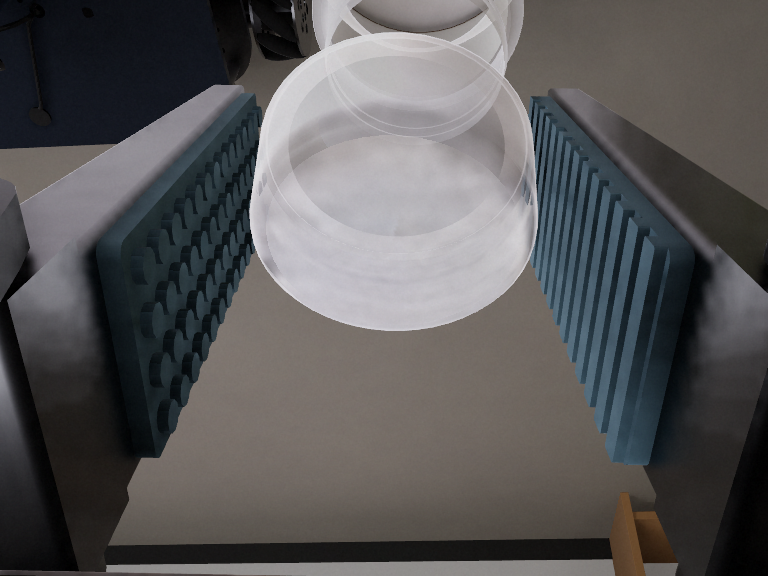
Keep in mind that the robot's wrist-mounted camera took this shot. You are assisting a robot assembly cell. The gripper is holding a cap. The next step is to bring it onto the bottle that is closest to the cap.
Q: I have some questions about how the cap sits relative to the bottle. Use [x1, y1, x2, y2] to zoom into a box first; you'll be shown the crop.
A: [220, 0, 670, 450]
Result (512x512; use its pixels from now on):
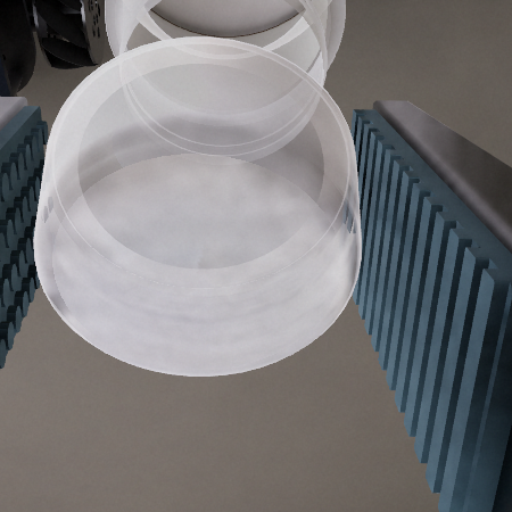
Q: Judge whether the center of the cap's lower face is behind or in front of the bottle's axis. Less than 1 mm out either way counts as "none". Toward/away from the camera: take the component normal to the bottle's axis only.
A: none
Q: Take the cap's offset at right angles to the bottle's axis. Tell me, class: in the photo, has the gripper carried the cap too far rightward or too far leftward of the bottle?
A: It has carried it too far leftward.
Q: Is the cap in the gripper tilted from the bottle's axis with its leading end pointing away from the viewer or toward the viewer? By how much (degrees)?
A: 1 degree away
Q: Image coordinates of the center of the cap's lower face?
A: (200, 177)
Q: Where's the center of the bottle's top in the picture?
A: (222, 71)
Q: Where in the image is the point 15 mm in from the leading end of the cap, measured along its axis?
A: (197, 248)
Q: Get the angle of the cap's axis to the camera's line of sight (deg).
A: 35
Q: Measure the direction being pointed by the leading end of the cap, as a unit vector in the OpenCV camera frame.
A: [0.04, -0.72, 0.69]
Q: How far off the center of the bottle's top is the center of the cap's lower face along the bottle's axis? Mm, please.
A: 27.4 mm
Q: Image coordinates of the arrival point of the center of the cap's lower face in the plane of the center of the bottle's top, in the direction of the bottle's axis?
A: (205, 74)
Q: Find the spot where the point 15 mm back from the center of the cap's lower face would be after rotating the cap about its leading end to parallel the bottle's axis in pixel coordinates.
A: (196, 250)
